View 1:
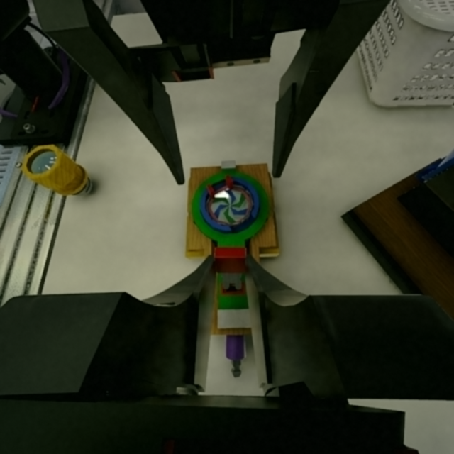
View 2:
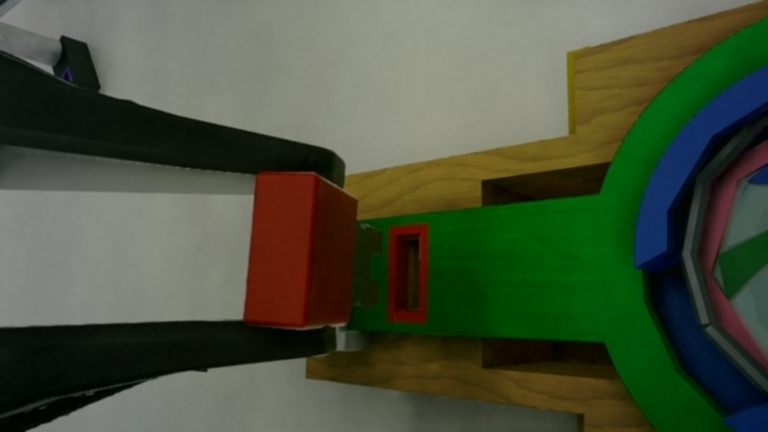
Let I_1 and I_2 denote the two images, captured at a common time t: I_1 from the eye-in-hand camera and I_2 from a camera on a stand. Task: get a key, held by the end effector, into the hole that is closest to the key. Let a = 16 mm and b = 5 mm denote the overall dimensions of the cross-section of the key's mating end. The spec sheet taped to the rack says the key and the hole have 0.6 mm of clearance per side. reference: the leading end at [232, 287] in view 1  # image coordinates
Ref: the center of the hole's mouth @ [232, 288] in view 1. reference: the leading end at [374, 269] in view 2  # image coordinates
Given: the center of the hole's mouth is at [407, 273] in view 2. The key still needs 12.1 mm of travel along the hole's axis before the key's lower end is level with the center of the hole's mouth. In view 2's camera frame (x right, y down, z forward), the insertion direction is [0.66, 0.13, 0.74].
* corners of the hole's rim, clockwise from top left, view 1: [223, 285], [241, 284], [242, 291], [223, 292]
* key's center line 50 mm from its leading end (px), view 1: [230, 253]
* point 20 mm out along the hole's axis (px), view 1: [232, 288]
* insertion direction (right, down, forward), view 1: [0.06, 0.30, 0.95]
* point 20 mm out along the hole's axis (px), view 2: [347, 267]
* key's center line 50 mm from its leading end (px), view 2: [285, 249]
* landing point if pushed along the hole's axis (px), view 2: [408, 272]
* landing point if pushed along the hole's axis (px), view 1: [232, 288]
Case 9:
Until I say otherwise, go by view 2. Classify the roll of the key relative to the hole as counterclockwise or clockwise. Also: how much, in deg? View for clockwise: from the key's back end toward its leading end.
clockwise, 2.9 degrees
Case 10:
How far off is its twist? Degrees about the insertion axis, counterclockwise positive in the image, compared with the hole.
-2.9
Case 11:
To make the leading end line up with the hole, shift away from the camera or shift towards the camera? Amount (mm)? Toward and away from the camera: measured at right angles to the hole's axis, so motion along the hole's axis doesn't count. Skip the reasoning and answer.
0 mm
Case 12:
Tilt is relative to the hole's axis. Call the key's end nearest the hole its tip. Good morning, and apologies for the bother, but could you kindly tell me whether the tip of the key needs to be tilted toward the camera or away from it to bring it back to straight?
Toward
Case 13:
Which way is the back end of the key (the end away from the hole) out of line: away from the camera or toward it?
Toward it
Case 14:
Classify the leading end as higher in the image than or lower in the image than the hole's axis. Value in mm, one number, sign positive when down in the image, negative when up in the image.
0
